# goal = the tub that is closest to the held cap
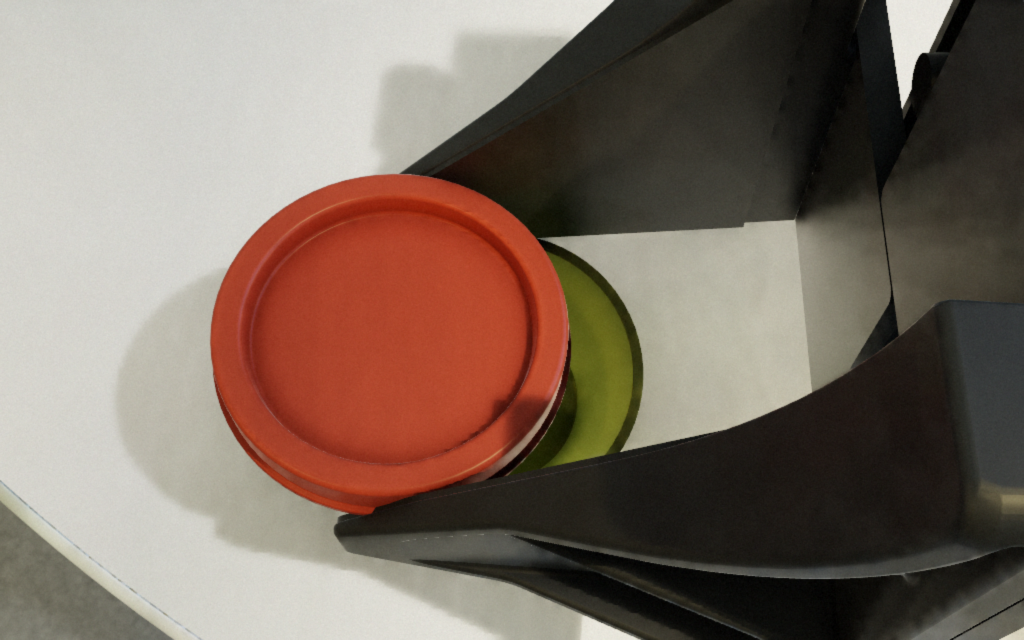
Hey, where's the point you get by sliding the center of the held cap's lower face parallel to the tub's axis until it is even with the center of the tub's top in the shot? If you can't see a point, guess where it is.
x=402, y=367

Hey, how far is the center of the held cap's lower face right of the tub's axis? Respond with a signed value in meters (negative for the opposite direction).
-0.0182

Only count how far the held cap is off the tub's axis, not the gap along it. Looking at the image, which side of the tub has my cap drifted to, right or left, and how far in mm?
Left, 18.2 mm

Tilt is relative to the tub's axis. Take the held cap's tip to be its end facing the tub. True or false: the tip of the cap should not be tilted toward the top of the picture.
False

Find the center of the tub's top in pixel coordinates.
x=500, y=371

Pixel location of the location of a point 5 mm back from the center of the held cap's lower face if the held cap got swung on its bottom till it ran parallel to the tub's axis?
x=391, y=340

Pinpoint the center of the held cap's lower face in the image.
x=393, y=345

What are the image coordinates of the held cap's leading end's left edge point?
x=214, y=344

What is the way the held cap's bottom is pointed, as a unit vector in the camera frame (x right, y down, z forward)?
[-0.03, 0.43, 0.90]

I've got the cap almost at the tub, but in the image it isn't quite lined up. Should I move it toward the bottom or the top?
bottom

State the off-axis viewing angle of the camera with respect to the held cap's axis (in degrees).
25
